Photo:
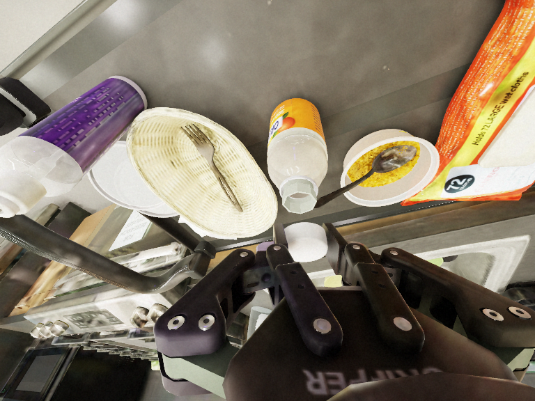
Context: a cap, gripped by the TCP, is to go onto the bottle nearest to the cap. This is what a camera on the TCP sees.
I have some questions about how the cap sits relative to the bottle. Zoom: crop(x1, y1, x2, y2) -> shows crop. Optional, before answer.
crop(250, 160, 350, 260)
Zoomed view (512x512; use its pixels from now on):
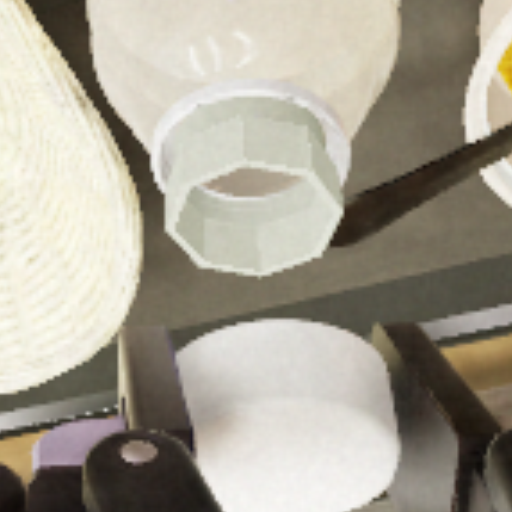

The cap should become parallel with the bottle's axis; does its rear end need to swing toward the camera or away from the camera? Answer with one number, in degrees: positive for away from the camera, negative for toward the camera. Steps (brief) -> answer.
If it were straight, the cap would be seen about 57° from end-on
It's seen about 57° from end-on
Its rear end leans 57 - 57 = 0°
=> 0

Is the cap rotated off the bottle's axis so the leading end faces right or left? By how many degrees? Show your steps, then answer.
Leading end at (272, 387)
10 mm back along its center line: (278, 446)
If it were straight, that would be at (277, 446)
The difference has a component of 0.6 px right
At about 7.07 px/mm, that's 0.6 / 7.07 = 0.1 mm
Its rear end leans asin(0.1 / 10) = 1° that way, so its leading end points left
=> Left, 1°

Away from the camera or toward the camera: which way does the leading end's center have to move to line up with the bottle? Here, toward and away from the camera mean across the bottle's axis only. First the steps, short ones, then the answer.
Leading end at (272, 387), bottle at (254, 222)
Gap along the axis ≈ 28.4 mm
Pushed straight on, it lands at (260, 244)
Its miss has a component of 22.6 px away from the camera
Scale that way ≈ 4.01 px/mm
Offset = 22.6 / 4.01 = 5.6 mm
=> Toward

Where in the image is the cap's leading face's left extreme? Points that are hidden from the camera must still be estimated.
(158, 394)

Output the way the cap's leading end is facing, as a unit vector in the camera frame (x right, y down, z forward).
[0.04, -0.73, 0.68]
